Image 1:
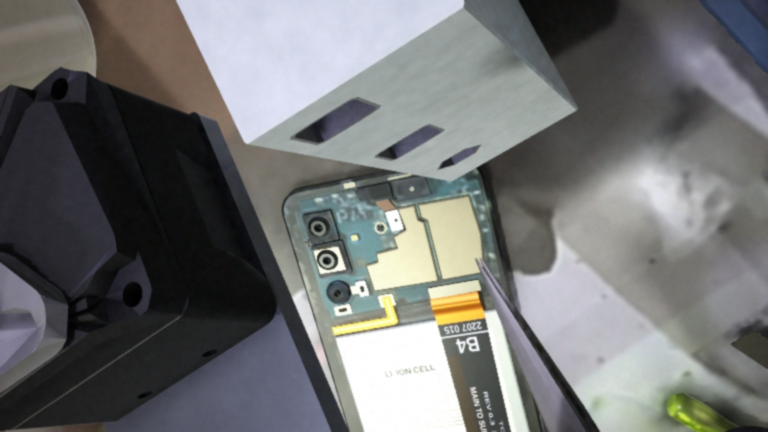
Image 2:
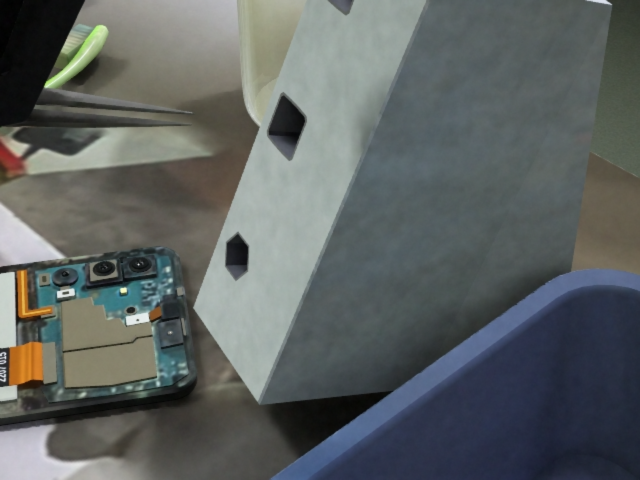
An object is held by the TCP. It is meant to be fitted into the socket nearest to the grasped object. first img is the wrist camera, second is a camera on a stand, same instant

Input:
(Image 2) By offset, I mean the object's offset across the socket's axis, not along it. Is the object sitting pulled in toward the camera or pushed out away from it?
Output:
Pulled in toward the camera, 2.5 mm.
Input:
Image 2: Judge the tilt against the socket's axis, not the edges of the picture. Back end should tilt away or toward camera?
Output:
away
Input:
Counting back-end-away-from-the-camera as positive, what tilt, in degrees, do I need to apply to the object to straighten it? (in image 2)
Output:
2.6 degrees
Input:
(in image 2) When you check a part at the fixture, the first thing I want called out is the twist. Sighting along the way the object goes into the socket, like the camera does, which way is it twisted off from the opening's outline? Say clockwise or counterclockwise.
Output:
counterclockwise
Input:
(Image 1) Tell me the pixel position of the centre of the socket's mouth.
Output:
(410, 143)
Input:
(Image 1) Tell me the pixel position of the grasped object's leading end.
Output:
(477, 258)
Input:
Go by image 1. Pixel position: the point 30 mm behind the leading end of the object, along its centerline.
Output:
(545, 380)
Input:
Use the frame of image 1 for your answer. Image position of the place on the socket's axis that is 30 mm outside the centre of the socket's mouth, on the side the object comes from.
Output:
(470, 259)
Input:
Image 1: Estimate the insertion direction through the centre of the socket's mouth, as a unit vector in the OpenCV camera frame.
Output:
[-0.44, -0.88, 0.17]
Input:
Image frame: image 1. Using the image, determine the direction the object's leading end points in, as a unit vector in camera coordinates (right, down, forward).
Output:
[-0.46, -0.86, 0.21]
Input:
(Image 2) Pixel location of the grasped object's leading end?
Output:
(192, 119)
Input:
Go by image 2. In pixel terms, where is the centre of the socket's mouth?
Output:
(286, 126)
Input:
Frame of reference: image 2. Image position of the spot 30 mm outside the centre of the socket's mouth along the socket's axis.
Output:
(189, 120)
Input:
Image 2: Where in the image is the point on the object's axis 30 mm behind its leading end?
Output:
(86, 110)
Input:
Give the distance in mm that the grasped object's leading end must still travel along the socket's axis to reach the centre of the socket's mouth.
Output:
30.6 mm
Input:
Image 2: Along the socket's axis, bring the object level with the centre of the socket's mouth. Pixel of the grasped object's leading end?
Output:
(291, 125)
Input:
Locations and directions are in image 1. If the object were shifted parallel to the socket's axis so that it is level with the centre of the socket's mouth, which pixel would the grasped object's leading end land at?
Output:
(415, 138)
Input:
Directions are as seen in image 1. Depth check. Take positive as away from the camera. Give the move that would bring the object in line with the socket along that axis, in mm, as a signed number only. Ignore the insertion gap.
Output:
+2.0
